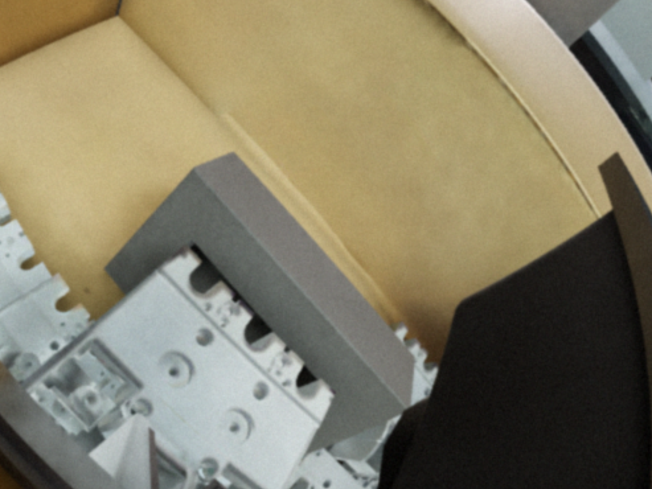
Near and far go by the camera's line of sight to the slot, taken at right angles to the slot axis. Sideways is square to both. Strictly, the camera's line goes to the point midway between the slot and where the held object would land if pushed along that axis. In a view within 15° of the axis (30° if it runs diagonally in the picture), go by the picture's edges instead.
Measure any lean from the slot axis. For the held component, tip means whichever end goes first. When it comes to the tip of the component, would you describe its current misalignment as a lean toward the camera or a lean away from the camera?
Toward
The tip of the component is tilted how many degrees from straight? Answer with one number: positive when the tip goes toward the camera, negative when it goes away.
+12.1°
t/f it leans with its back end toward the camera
false
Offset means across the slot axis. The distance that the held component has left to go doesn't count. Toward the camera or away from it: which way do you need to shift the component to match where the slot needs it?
Away
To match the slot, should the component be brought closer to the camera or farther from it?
Farther
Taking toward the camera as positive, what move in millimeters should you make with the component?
-13.8 mm
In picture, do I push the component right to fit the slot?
No
